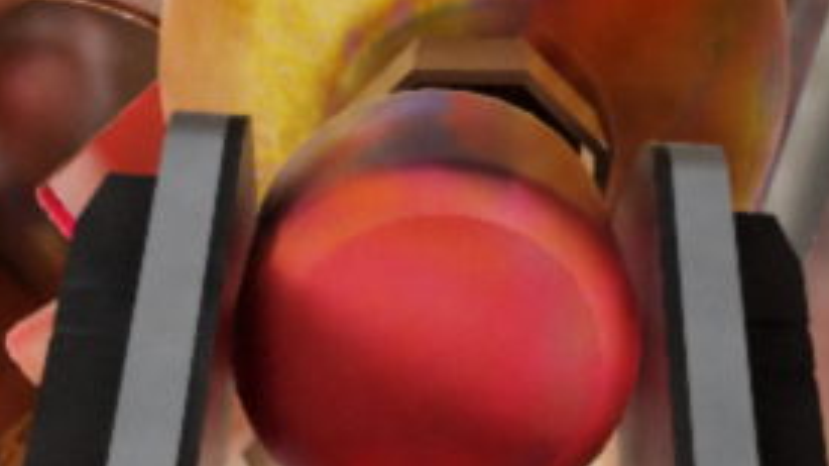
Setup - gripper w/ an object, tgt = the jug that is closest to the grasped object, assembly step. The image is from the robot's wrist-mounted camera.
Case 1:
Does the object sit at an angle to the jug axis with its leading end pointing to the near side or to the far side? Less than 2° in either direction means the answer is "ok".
Near side
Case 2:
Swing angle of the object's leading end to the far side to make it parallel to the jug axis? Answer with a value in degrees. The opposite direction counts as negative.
4
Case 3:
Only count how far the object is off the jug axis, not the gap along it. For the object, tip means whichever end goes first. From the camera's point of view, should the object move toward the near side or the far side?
Toward the near side.
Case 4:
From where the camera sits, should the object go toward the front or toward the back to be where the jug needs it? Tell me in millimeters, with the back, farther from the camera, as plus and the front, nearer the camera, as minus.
-4 mm
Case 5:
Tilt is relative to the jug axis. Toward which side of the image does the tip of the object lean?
Left
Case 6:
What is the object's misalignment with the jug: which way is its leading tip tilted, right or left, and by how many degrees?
Left, 4 degrees
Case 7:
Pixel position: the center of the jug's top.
[469, 204]
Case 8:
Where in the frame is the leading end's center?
[433, 255]
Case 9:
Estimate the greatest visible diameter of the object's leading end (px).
357 px
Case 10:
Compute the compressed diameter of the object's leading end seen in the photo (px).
325 px
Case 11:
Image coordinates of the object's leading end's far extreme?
[423, 413]
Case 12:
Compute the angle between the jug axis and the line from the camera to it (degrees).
18°
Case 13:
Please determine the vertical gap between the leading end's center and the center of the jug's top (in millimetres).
4 mm
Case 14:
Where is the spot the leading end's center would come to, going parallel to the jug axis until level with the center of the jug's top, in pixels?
[434, 241]
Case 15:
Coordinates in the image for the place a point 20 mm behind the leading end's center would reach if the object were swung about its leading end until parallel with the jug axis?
[425, 337]
